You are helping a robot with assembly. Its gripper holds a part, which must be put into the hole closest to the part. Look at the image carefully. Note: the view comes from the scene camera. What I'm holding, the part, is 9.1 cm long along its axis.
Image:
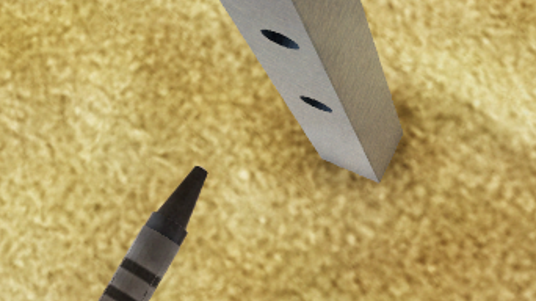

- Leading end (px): (203, 167)
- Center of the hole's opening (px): (280, 39)
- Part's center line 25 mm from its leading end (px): (133, 283)
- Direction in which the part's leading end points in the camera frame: [0.52, -0.84, 0.16]
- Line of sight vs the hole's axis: 75°
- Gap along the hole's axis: 27.8 mm
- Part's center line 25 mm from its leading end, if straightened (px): (142, 288)
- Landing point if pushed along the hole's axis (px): (268, 35)
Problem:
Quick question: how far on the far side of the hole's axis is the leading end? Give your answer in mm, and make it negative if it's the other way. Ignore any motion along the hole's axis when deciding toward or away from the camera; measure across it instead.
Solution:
1.1
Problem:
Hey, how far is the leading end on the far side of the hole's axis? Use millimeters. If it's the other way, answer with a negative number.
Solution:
1.1
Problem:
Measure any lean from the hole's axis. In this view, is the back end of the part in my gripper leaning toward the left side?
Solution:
Yes
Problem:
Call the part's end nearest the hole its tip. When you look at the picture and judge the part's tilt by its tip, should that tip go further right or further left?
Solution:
The tip should go further left.
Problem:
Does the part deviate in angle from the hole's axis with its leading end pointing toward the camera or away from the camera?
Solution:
Away
